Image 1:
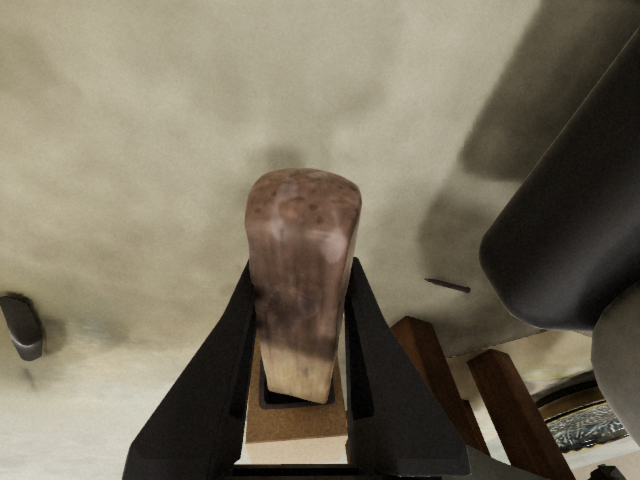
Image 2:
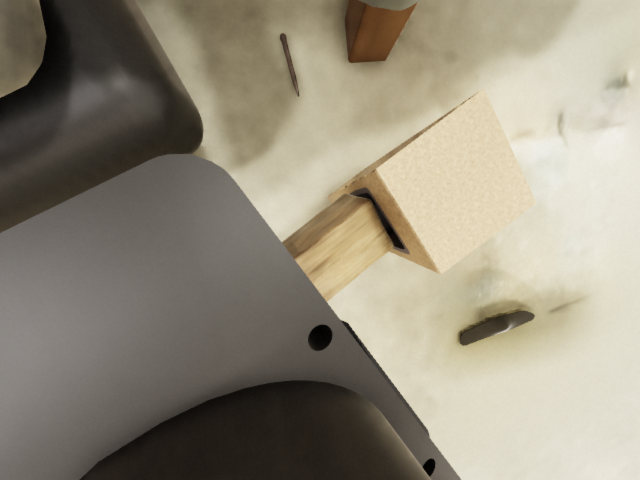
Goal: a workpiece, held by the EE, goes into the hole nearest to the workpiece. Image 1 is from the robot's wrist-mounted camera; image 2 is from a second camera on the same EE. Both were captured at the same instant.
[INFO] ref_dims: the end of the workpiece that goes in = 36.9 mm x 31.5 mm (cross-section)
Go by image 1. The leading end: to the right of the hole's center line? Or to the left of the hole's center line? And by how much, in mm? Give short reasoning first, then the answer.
Leading end at (302, 373), hole at (296, 374)
Gap along the axis ≈ 2.2 mm
Pushed straight in, it lands at (302, 374)
Its miss has a component of 6.2 px to the right
Scale that way ≈ 1.61 px/mm
Offset = 6.2 / 1.61 = 3.9 mm
=> right, 3.9 mm

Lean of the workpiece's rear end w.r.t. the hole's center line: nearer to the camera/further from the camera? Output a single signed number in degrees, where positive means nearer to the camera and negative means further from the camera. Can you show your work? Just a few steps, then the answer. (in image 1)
Leading end at (302, 373)
50 mm back along its center line: (302, 334)
If it were straight, that would be at (304, 329)
The difference has a component of 4.9 px nearer to the camera
At about 1.74 px/mm, that's 4.9 / 1.74 = 2.8 mm
Its rear end leans asin(2.8 / 50) = 3° that way, so its leading end points further from the camera
=> 3

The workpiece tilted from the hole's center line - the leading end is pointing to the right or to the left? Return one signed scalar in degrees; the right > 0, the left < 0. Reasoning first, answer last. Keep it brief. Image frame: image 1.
Leading end at (302, 373)
50 mm back along its center line: (302, 334)
If it were straight, that would be at (304, 329)
The difference has a component of 1.6 px to the left
At about 1.95 px/mm, that's 1.6 / 1.95 = 0.8 mm
Its rear end leans asin(0.8 / 50) = 1° that way, so its leading end points to the right
=> 1

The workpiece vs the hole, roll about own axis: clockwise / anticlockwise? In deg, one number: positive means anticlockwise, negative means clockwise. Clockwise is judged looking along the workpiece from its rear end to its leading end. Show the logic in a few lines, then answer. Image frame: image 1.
Across its leading end, its midline runs from (274, 366) to (330, 379)
Matched to the hole, that would run from (273, 375) to (331, 371)
So it's rolled about 18° clockwise
=> -18

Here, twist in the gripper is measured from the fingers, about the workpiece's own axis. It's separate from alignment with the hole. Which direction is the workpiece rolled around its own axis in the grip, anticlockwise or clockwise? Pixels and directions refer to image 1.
clockwise

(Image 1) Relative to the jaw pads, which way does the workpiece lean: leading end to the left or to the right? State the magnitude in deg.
right, 3°
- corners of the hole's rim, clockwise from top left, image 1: (265, 351), (324, 347), (330, 400), (263, 405)
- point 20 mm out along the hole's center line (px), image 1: (296, 359)
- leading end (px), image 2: (369, 218)
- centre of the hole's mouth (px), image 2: (375, 220)
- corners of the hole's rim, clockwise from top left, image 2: (350, 197), (368, 191), (406, 250), (380, 241)
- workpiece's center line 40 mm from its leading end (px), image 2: (318, 258)
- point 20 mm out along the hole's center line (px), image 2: (349, 240)
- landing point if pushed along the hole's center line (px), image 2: (372, 215)

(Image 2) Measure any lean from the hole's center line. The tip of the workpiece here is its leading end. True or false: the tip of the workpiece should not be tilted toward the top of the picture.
True

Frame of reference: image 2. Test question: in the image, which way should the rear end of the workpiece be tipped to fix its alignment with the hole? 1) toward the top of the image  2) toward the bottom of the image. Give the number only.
1
